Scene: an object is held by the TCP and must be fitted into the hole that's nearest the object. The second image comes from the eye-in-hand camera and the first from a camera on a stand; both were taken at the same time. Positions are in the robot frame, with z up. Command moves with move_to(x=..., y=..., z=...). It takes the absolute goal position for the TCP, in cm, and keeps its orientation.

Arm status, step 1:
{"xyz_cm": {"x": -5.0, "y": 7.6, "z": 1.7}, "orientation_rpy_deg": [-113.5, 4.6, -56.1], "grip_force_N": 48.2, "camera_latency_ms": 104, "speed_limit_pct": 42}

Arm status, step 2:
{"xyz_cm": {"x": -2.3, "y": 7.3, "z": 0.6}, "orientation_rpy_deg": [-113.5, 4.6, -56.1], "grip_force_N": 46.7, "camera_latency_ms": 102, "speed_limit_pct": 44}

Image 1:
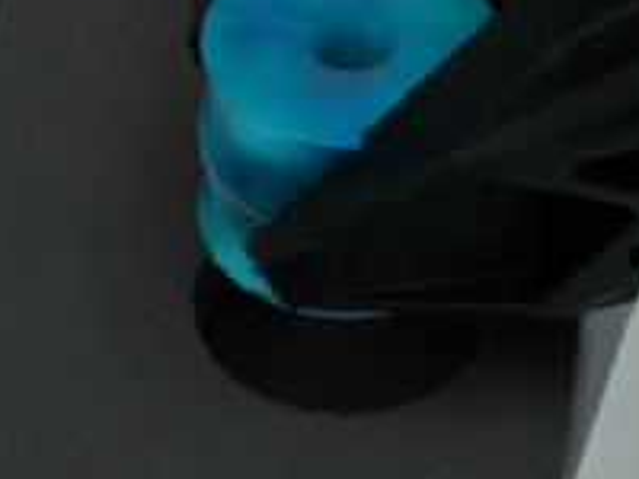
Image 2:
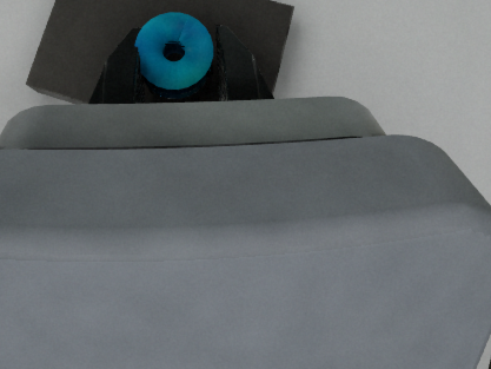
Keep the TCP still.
move_to(x=-2.3, y=7.3, z=0.6)

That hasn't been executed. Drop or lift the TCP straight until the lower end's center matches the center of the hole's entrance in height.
move_to(x=-2.3, y=7.3, z=-0.3)

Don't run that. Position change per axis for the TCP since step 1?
{"x": 2.7, "y": -0.3, "z": -1.1}
